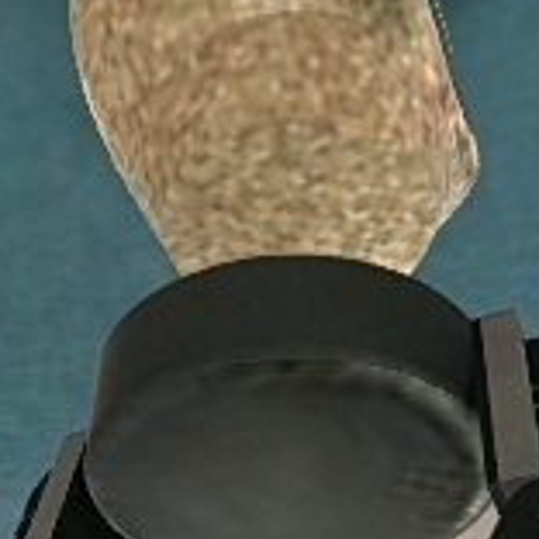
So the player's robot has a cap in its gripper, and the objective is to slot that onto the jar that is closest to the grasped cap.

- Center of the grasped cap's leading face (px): x=293, y=395
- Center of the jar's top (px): x=299, y=230
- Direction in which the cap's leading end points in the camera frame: [-0.01, -0.81, 0.58]
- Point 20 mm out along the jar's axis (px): x=304, y=307
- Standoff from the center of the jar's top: 43.3 mm
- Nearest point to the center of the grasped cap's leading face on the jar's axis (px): x=312, y=410
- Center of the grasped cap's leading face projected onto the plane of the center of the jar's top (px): x=282, y=213
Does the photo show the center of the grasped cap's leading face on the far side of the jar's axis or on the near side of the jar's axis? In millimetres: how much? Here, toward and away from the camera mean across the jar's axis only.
4.7 mm to the near side
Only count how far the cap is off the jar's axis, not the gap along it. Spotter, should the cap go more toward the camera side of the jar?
No
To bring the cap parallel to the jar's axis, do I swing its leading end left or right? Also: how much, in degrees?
2° left
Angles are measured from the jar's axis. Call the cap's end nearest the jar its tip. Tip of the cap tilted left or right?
Right
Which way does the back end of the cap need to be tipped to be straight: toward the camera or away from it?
The back end needs to be tipped away from the camera.
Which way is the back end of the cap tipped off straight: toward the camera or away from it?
The back end is tipped toward the camera.
